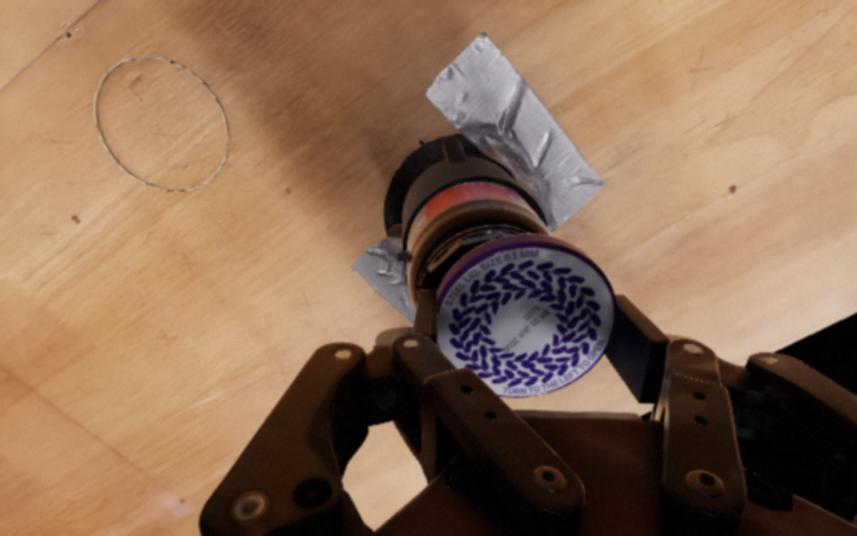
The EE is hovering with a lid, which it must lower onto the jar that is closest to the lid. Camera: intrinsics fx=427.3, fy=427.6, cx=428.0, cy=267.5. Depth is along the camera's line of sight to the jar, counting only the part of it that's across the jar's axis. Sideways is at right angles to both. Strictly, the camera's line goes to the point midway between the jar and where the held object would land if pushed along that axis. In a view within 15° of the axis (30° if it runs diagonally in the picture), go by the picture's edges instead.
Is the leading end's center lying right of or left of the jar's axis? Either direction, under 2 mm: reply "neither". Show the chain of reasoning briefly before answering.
Leading end at [519, 313], jar at [495, 309]
Gap along the axis ≈ 5.3 mm
Pushed straight on, it lands at [516, 307]
Its miss has a component of 20.3 px right
Scale that way ≈ 2.58 px/mm
Offset = 20.3 / 2.58 = 7.9 mm
Answer: right
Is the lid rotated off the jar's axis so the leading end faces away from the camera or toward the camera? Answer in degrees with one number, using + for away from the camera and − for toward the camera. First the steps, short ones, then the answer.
Leading end at [519, 313]
10 mm back along its center line: [524, 328]
If it were straight, that would be at [525, 327]
The difference has a component of 0.9 px away from the camera
At about 2.38 px/mm, that's 0.9 / 2.38 = 0.4 mm
Its rear end leans asin(0.4 / 10) = 2° that way, so its leading end points toward the camera
Answer: -2
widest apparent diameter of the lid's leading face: 177 px
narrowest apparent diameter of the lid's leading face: 146 px
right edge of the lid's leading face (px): [605, 284]
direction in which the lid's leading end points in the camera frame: [0.01, -0.44, 0.90]
